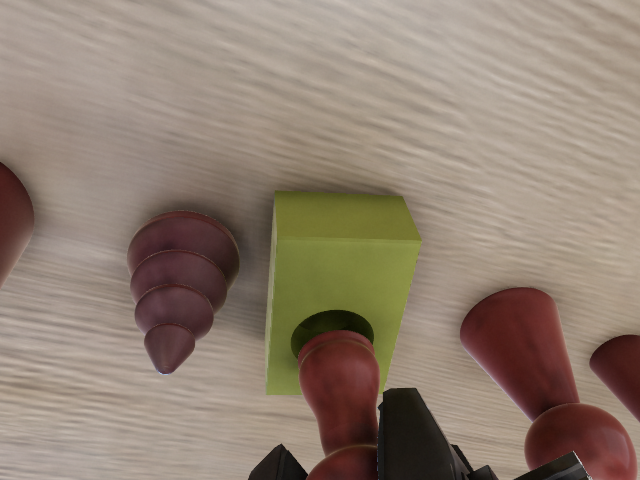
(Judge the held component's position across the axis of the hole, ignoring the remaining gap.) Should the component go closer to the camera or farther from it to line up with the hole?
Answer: Closer
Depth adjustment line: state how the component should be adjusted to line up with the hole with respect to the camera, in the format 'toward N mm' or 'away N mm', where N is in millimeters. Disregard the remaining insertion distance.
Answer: toward 4.6 mm
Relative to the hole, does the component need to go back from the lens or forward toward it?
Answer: Forward toward the lens, 4.6 mm.
